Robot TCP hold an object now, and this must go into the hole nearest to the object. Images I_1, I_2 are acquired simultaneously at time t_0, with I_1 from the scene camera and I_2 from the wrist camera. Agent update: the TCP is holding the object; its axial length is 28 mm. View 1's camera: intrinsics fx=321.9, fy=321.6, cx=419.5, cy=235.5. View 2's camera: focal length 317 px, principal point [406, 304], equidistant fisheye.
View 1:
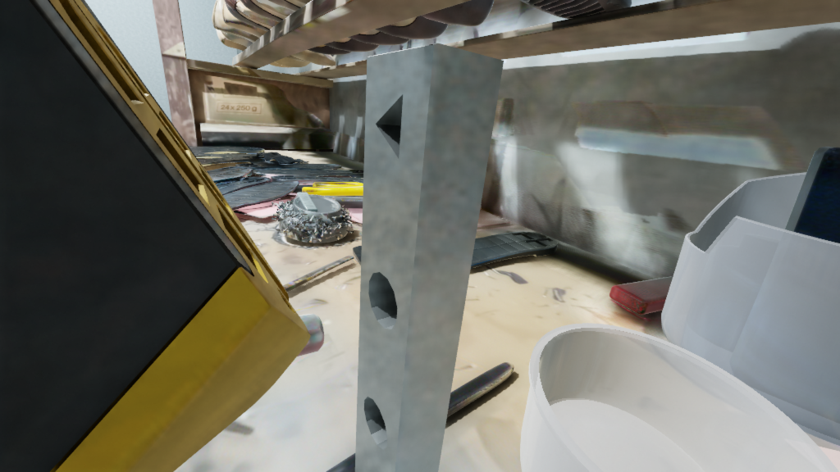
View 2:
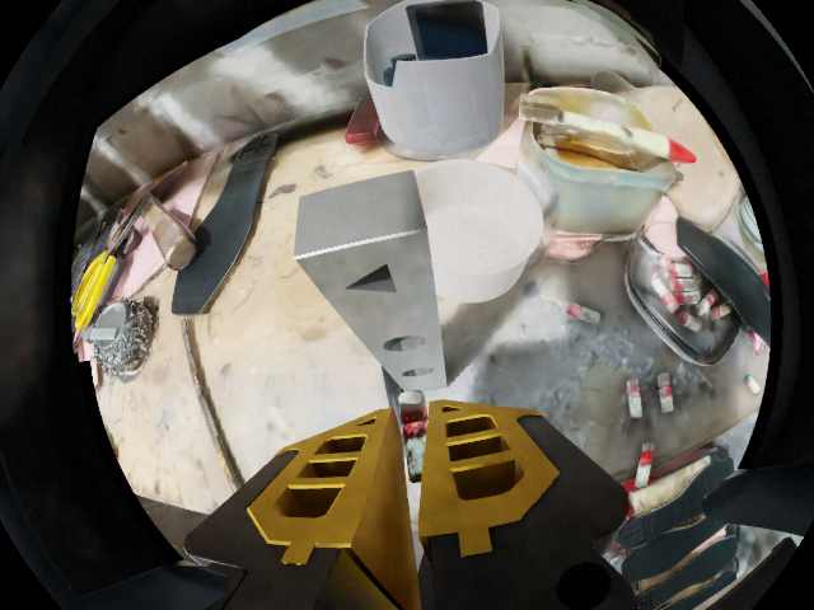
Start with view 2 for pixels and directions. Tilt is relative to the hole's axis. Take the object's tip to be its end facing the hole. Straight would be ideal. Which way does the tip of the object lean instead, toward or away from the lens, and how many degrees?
Away from the lens, 5°

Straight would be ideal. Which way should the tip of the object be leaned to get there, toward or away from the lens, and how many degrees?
Toward the lens, 5°

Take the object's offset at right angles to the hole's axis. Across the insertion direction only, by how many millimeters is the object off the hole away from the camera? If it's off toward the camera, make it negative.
+3.8 mm
